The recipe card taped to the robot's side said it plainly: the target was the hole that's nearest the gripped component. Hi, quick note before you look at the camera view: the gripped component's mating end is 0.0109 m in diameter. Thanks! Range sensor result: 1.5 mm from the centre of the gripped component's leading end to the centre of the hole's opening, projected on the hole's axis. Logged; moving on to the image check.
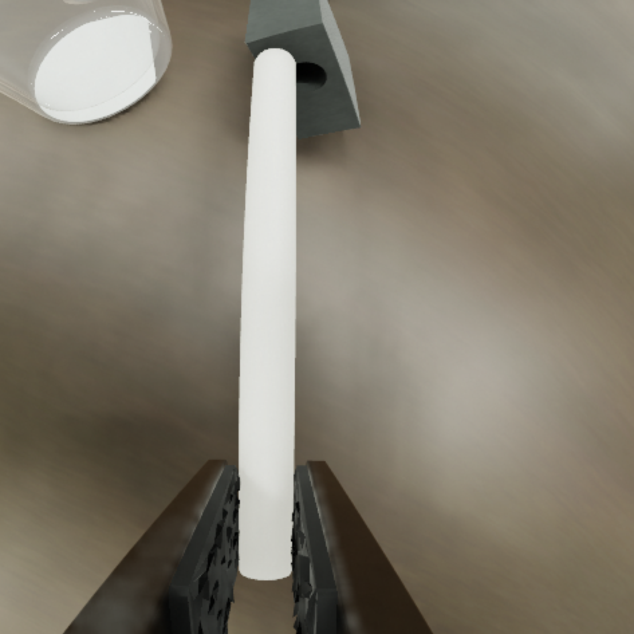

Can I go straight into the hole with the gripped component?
Not yet. Tilt the gripped component's back end 10° toward the viewer, pivoting on its leading end. Shift the gripped component 8 mm to the right and 8 mm away from the viewer. Then push it straight in.
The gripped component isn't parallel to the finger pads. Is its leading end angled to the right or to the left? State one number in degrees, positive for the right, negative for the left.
0
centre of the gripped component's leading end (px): (275,58)
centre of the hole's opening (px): (306,77)
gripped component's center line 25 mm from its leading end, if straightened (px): (273,104)
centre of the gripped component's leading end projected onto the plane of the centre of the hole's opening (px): (275,55)
